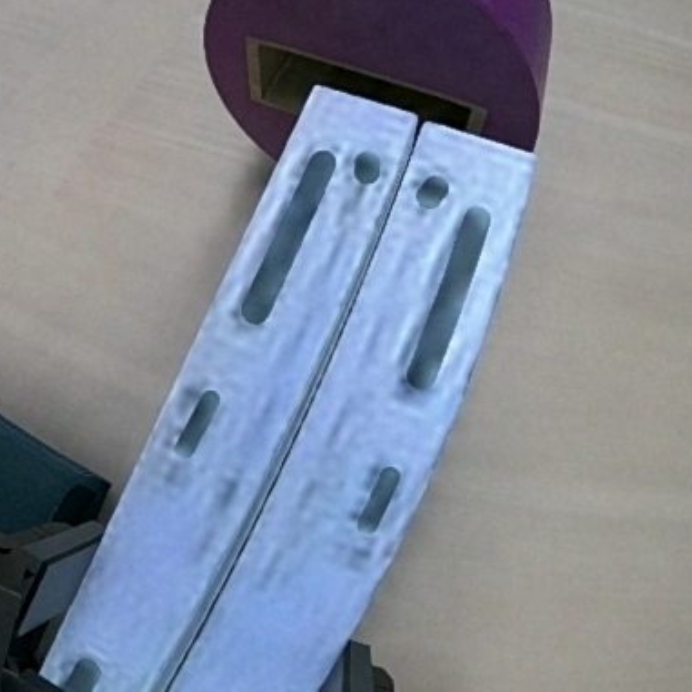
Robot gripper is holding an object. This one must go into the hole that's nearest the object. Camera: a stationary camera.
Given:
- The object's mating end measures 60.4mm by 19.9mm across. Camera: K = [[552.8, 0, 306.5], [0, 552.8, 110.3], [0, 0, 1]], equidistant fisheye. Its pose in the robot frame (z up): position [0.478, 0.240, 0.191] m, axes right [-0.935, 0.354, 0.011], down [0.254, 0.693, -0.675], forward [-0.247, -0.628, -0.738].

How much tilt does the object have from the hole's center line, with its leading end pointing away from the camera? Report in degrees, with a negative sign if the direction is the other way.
-16

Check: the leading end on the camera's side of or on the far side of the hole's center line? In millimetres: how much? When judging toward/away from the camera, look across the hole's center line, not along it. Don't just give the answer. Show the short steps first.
Leading end at (423, 133), hole at (358, 103)
Gap along the axis ≈ 11.0 mm
Pushed straight in, it lands at (433, 105)
Its miss has a component of 28.7 px towards the camera
Scale that way ≈ 2.38 px/mm
Offset = 28.7 / 2.38 = 12.1 mm
=> camera's side, 12.1 mm

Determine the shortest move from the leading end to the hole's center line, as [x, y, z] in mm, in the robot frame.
[15.7, -15.2, -8.7]

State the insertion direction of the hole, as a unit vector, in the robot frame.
[-0.70, -0.72, 0.00]

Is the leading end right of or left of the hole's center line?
right

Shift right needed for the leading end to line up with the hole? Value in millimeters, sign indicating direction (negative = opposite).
-20.2

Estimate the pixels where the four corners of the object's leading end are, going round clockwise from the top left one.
(316, 80), (539, 154), (519, 181), (321, 114)

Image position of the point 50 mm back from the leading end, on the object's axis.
(355, 311)

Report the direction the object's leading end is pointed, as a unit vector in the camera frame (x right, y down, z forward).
[0.39, -0.83, 0.40]

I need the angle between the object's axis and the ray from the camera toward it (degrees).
64°
